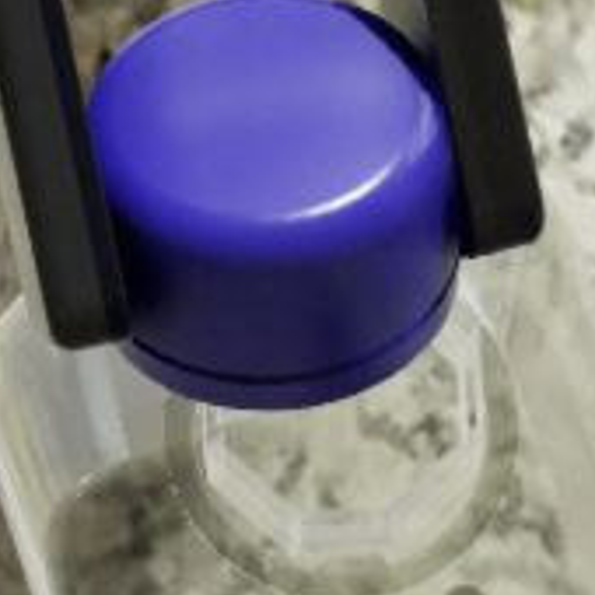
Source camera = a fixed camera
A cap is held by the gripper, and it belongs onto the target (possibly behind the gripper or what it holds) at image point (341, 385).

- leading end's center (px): (276, 271)
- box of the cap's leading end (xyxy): [92, 138, 461, 412]
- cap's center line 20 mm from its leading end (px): (261, 103)
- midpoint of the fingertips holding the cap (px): (289, 294)
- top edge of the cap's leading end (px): (282, 138)
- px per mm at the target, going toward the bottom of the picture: 11.6
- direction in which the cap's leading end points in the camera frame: [0.05, 0.66, 0.75]
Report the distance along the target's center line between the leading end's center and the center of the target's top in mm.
Can't tell exactly from nearly end-on: roughly 0 to 18 mm. A look from the side would help.
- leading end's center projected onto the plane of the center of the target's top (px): (277, 296)
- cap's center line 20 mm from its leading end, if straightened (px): (273, 215)
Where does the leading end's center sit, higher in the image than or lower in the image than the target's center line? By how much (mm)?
higher, 8 mm
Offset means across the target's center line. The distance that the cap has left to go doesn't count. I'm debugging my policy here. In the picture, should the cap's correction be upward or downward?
Downward
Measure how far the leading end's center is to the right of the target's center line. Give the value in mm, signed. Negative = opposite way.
-5
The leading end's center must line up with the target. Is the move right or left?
right
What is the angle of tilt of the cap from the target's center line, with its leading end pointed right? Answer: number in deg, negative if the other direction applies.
2.8
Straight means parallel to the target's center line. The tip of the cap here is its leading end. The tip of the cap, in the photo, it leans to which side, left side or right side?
right
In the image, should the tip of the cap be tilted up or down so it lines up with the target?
up
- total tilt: 29.6°
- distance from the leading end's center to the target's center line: 9 mm
